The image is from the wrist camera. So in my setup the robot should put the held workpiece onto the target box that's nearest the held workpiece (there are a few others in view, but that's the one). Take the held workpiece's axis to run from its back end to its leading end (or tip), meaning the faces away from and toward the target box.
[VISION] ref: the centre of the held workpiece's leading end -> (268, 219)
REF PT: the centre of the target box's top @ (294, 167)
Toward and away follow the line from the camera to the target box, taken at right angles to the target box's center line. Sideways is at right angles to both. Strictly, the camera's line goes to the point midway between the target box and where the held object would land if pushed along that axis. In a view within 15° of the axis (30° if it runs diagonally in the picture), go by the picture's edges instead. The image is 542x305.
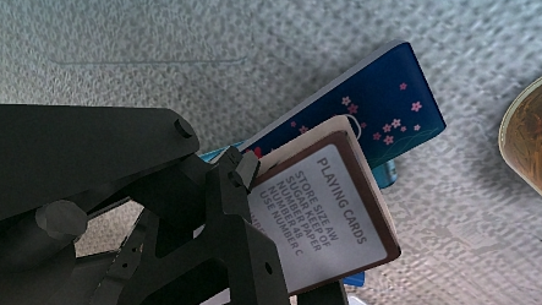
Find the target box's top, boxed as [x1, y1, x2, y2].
[188, 48, 441, 241]
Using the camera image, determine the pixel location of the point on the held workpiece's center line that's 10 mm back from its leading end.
(263, 231)
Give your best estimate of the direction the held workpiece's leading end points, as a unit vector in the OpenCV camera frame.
[0.16, -0.41, 0.90]
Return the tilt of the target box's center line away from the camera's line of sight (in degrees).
30 degrees
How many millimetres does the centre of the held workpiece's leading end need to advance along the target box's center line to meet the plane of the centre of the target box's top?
38.3 mm
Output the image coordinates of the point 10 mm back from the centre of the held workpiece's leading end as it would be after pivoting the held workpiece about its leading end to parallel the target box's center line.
(263, 232)
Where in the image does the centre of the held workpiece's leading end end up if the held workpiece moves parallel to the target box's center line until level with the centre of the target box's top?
(285, 182)
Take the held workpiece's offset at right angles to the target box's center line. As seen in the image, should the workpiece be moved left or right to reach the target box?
Right
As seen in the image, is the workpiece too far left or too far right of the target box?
Too far left
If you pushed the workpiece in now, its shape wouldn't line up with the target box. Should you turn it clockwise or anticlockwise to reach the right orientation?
Turn it anticlockwise.
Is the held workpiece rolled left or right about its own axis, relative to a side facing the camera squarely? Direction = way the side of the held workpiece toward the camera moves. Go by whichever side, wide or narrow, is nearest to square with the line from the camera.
Right
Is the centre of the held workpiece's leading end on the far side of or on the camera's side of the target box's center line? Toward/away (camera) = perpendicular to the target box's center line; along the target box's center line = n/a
Far side
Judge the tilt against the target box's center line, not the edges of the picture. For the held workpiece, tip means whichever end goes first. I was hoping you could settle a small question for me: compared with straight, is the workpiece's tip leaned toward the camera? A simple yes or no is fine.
No
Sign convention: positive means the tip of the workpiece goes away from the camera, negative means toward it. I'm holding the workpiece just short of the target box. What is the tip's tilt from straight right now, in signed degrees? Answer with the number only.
4
